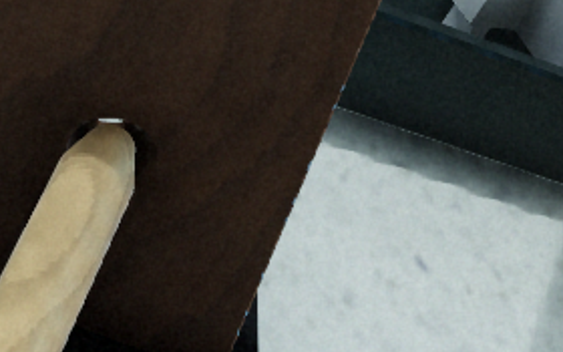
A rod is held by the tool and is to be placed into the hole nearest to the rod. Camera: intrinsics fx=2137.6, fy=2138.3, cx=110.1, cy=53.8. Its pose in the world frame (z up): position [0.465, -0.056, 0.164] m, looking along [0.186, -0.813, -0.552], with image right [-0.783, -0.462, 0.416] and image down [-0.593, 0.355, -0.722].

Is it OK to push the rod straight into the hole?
Not yet. Tilt the rod's tail end 13° to the right and 3° further from the camera, pivoting on its leading end. Shift the rod 3.1 mm further from the camera. Then slide it straight in.

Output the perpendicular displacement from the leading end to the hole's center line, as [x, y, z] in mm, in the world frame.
[-0.8, -0.5, -3.0]

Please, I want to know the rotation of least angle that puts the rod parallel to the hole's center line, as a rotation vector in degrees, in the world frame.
[2, 1, 13]

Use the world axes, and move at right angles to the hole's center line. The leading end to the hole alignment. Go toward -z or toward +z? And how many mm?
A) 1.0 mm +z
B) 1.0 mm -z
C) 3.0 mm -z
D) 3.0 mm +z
C

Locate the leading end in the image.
(111, 144)

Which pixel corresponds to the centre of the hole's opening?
(108, 155)

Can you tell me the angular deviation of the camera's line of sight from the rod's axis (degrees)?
38°

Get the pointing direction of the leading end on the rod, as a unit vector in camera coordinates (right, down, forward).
[0.27, -0.52, 0.81]

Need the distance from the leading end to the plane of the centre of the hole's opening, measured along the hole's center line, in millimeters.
2.0 mm

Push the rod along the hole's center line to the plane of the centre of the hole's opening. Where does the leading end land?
(112, 132)
